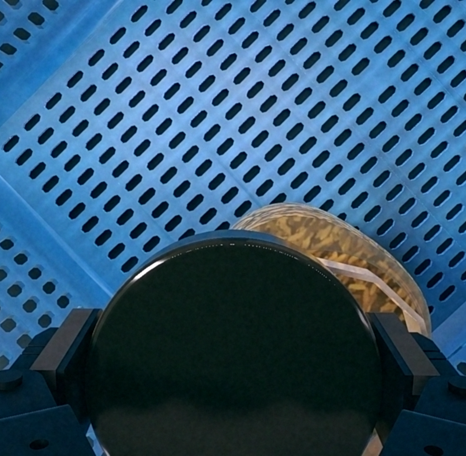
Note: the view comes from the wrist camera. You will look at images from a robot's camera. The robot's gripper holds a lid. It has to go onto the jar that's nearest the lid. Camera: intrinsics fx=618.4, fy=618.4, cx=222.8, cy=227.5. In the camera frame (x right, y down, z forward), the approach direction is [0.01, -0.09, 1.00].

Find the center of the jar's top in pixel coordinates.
(322, 379)
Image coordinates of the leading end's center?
(232, 360)
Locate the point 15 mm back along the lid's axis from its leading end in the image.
(233, 382)
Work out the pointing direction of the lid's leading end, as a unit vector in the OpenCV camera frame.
[0.01, -0.11, 0.99]
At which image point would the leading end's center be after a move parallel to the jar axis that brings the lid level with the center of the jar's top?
(232, 355)
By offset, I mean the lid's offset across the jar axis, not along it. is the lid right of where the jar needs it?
no
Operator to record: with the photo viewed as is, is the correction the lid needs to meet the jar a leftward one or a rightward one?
Rightward
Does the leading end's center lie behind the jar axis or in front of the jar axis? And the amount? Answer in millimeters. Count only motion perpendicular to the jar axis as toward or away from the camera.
in front, 11.4 mm
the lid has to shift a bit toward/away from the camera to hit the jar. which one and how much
away, 11.4 mm
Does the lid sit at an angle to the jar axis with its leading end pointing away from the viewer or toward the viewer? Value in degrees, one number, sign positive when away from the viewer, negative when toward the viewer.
-1.1
